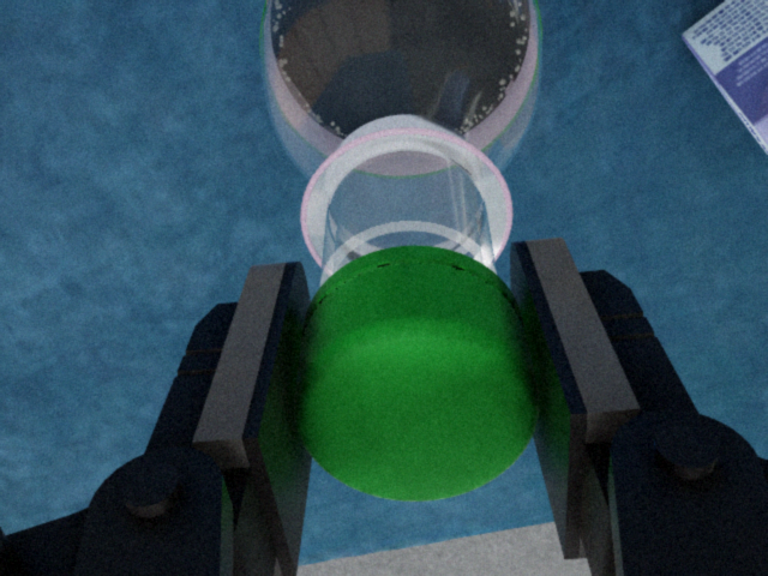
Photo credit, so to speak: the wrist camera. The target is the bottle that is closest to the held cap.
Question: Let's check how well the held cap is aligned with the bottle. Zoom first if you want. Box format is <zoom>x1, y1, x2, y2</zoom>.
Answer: <zoom>210, 156, 630, 576</zoom>
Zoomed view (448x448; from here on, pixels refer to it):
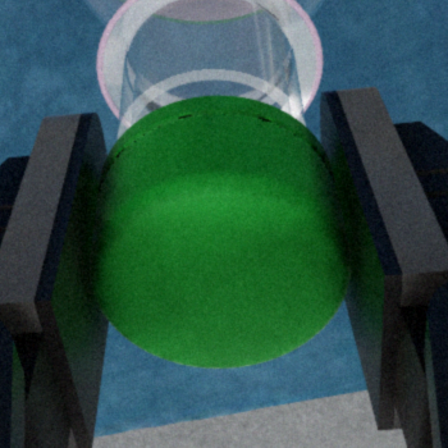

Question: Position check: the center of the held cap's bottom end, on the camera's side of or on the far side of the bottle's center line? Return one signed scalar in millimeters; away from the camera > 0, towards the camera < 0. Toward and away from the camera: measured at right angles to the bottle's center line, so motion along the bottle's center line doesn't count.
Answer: 4.9

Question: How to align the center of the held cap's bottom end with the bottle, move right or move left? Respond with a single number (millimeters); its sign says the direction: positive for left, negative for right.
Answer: 0.4

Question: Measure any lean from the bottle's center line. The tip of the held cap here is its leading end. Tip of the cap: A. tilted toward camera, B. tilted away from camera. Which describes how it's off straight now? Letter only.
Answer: B
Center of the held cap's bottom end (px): [216, 195]
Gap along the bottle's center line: 4.1 mm
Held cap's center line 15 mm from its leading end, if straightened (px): [219, 287]
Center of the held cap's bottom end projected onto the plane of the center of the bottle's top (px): [215, 174]
